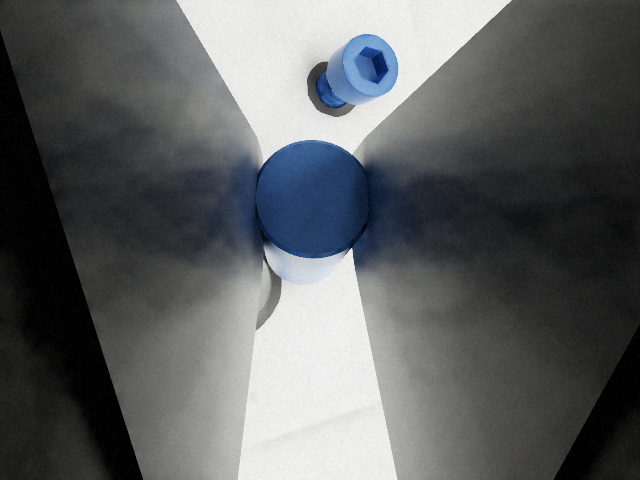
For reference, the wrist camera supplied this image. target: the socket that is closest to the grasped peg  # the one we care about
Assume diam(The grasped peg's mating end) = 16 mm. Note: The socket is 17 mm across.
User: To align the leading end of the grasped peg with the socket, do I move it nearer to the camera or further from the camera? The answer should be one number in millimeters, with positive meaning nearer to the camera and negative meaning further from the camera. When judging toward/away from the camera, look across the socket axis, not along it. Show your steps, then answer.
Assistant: Leading end at (303, 246), socket at (232, 284)
Gap along the axis ≈ 5.6 mm
Pushed straight in, it lands at (293, 247)
Its miss has a component of 61.6 px further from the camera
Scale that way ≈ 4.5 px/mm
Offset = 61.6 / 4.5 = 13.7 mm
=> 13.7
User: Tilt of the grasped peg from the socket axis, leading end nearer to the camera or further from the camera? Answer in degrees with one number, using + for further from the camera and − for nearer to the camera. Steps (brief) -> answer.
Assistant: Leading end at (303, 246)
30 mm back along its center line: (308, 223)
If it were straight, that would be at (370, 241)
The difference has a component of 56.9 px nearer to the camera
At about 5.52 px/mm, that's 56.9 / 5.52 = 10.3 mm
Its tail end leans asin(10.3 / 30) = 20° that way, so its leading end points further from the camera
=> 20
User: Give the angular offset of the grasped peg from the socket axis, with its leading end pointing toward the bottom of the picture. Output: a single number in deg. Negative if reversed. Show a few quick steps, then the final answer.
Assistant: Leading end at (303, 246)
30 mm back along its center line: (308, 223)
If it were straight, that would be at (370, 241)
The difference has a component of 18.1 px toward the top of the picture
At about 6.09 px/mm, that's 18.1 / 6.09 = 3.0 mm
Its tail end leans asin(3.0 / 30) = 6° that way, so its leading end points toward the bottom of the picture
=> 6
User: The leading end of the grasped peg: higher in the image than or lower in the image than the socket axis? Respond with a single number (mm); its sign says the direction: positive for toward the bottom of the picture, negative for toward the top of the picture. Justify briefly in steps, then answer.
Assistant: Leading end at (303, 246), socket at (232, 284)
Gap along the axis ≈ 5.6 mm
Pushed straight in, it lands at (293, 247)
Its miss has a component of 35.6 px toward the top of the picture
Scale that way ≈ 4.73 px/mm
Offset = 35.6 / 4.73 = 7.5 mm
=> -7.5
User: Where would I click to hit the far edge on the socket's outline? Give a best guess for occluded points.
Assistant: (271, 283)
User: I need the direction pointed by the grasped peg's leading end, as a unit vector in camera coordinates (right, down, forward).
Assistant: [-0.05, 0.14, 0.99]
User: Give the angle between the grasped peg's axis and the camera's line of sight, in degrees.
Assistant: 8°
